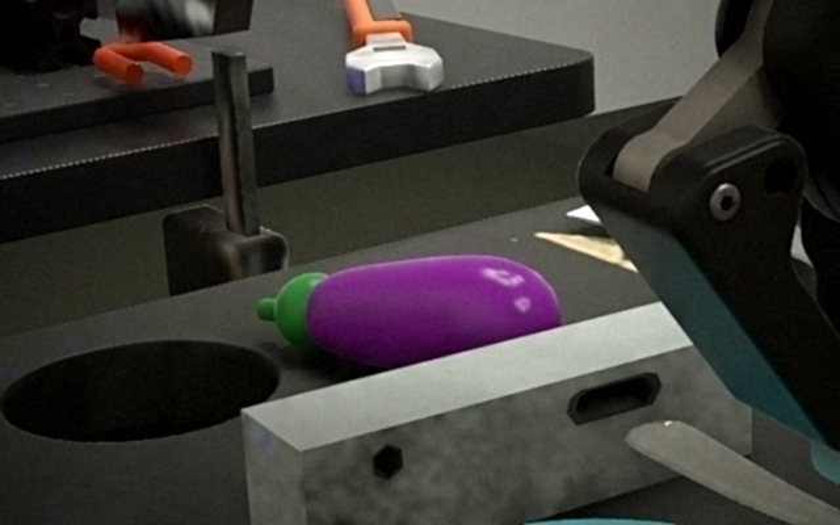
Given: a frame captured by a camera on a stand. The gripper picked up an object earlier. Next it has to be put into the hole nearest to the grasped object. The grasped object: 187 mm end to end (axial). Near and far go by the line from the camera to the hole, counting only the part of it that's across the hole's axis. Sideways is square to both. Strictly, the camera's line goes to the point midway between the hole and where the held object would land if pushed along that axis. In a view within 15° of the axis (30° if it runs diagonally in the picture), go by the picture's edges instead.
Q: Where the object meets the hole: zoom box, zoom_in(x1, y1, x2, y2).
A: zoom_in(500, 185, 840, 525)
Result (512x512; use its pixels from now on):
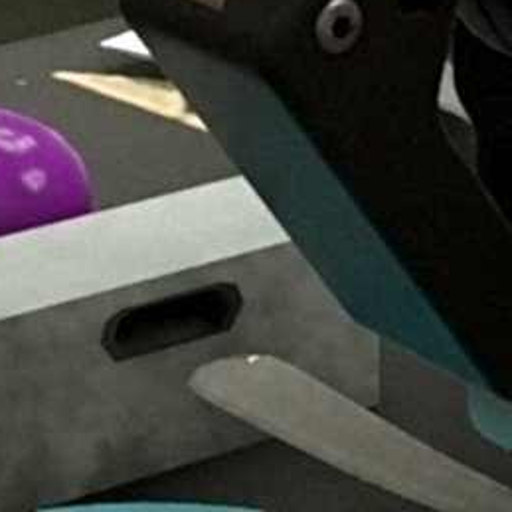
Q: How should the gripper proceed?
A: Move the object 2.6 mm up in the image and 1.9 mm toward the camera. Then slide it straight in.
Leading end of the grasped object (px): (218, 364)
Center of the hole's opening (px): (172, 321)
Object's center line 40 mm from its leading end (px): (398, 469)
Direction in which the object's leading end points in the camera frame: [-0.48, -0.26, 0.84]
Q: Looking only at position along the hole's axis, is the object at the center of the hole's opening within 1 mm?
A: No
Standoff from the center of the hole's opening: 10.6 mm
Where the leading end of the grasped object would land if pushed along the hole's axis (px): (173, 342)
